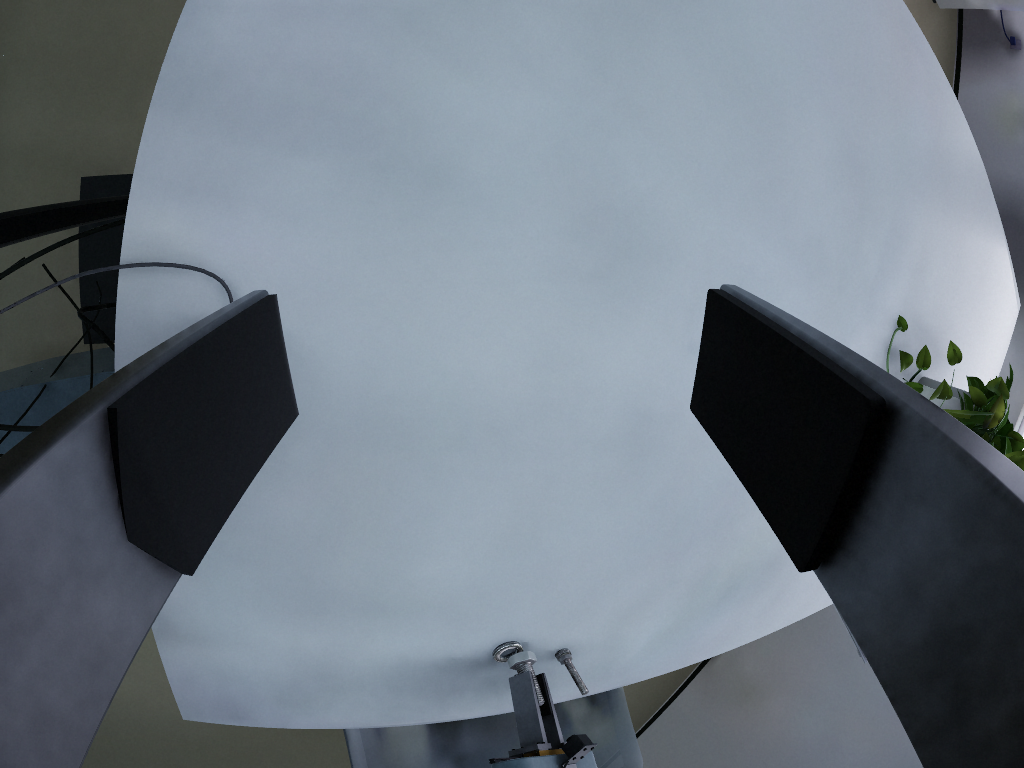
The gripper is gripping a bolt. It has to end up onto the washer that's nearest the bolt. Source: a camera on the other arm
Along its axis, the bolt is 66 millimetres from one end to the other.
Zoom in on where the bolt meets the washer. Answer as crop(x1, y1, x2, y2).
crop(470, 610, 570, 710)
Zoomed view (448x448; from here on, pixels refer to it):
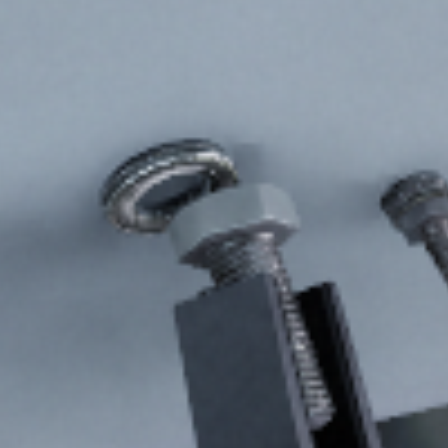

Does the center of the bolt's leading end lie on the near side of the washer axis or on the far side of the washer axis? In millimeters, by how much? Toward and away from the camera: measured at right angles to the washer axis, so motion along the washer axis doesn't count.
Can't tell exactly from this view: somewhere between 9.0 mm to the far side and 19.0 mm to the far side. I'd look again from closer, or from another side.

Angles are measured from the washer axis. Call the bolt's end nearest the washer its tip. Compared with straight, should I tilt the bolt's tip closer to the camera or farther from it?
Farther from the camera.

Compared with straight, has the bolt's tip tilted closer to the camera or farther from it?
Closer to the camera.

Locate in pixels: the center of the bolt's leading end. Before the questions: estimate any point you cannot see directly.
[226, 207]

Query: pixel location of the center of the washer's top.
[173, 196]

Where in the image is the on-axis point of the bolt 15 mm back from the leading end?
[242, 256]

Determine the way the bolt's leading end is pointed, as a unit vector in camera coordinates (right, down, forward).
[-0.27, -0.56, 0.79]

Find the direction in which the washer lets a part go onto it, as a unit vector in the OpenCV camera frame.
[-0.36, -0.39, 0.85]

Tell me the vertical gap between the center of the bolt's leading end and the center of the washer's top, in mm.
3.8 mm

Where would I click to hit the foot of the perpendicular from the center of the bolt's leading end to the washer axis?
[178, 207]

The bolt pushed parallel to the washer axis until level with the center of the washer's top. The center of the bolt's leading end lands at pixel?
[221, 196]
